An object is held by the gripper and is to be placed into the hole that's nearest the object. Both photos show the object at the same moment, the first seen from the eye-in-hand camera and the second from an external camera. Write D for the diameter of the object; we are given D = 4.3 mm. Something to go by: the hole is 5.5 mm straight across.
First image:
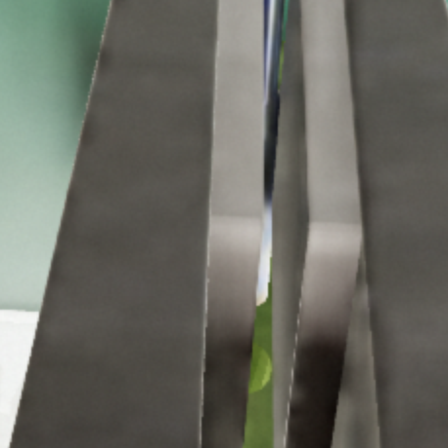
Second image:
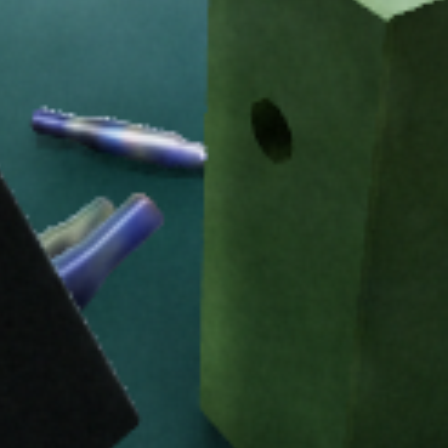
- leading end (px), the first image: [249, 298]
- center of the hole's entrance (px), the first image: [243, 366]
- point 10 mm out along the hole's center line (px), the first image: [253, 324]
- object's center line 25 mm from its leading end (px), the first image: [266, 58]
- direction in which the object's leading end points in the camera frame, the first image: [-0.08, 0.85, 0.52]
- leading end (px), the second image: [152, 205]
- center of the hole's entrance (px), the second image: [271, 131]
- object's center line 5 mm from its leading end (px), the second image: [102, 252]
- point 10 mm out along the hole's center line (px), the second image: [162, 175]
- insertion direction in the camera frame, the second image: [0.81, -0.28, 0.51]
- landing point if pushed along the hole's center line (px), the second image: [274, 154]
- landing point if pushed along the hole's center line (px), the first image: [238, 347]

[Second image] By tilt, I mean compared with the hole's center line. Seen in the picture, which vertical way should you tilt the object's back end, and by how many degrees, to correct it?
Up, 20°

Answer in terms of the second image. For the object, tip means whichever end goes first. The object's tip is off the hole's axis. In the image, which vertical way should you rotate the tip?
Down

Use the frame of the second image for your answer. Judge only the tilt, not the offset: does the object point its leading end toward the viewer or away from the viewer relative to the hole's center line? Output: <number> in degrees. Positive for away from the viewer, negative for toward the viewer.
-16

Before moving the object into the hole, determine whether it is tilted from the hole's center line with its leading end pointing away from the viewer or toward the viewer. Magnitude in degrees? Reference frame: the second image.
toward, 16°

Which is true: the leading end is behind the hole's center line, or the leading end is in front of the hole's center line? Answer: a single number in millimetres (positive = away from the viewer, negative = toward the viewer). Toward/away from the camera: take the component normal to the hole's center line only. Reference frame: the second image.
0.9
